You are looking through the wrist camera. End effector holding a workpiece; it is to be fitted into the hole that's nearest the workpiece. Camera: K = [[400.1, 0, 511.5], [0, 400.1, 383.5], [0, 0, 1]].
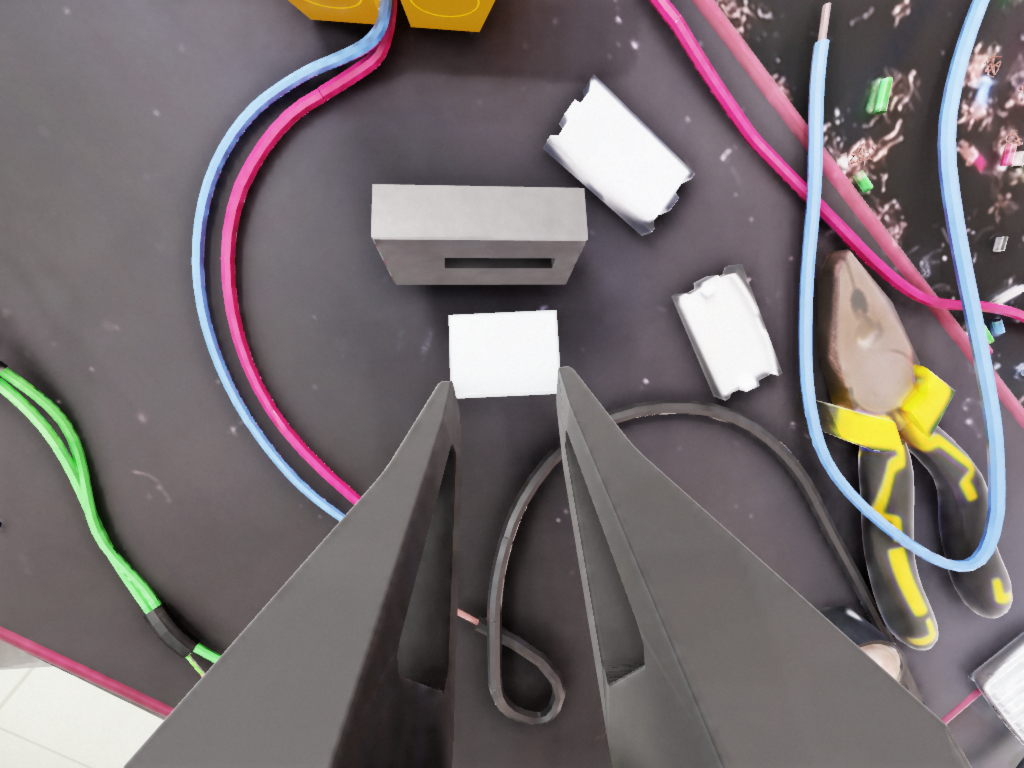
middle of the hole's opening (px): [499, 263]
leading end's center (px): [502, 314]
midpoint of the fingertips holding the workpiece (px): [505, 390]
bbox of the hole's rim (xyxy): [442, 257, 555, 268]
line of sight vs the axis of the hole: 63°
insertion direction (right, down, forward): [-0.04, -0.98, 0.18]
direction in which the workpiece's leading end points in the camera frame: [-0.05, -0.99, 0.14]
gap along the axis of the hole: 17.5 mm
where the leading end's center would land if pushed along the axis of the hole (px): [500, 251]

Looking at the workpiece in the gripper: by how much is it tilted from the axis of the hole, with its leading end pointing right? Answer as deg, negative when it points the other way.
-1

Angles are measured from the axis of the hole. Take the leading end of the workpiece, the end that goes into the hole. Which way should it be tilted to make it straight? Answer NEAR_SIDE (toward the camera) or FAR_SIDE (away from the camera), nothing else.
FAR_SIDE

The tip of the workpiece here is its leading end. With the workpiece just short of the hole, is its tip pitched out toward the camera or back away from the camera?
Out toward the camera

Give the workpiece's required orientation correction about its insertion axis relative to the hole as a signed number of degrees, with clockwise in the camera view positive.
5°

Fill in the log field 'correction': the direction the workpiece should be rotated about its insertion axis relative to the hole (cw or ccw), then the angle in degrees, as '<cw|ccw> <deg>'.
cw 5

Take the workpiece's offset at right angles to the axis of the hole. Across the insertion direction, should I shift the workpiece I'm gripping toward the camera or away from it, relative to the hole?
I should shift it away from the camera.

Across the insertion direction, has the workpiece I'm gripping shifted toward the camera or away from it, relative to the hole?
It has shifted toward the camera.
